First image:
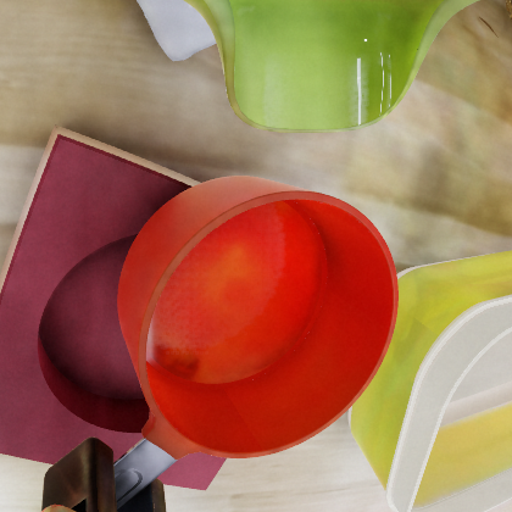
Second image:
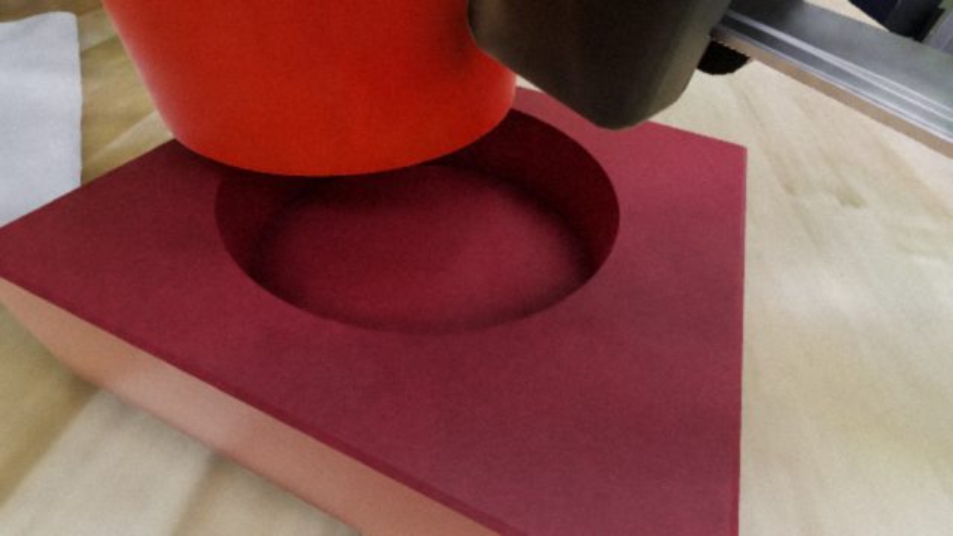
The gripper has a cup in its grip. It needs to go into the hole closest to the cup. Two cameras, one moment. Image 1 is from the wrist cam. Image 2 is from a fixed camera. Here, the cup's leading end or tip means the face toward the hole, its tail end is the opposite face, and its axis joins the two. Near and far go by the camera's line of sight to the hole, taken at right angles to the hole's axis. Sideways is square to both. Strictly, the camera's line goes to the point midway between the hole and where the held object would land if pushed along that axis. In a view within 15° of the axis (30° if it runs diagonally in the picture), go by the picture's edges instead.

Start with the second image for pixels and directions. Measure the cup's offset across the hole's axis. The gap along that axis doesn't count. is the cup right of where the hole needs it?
no
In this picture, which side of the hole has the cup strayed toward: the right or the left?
It has strayed toward the left.
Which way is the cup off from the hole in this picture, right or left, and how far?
Left, 14 mm
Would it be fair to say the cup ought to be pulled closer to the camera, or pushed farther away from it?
pulled
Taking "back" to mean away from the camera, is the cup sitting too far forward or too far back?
too far back
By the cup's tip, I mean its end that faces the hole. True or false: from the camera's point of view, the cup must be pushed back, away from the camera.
False
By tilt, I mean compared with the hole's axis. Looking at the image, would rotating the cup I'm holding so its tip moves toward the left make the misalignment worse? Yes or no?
No
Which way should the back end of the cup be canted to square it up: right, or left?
It should be canted right.
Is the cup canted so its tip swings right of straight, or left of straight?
Right
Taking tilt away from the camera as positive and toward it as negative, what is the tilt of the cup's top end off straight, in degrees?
+3°
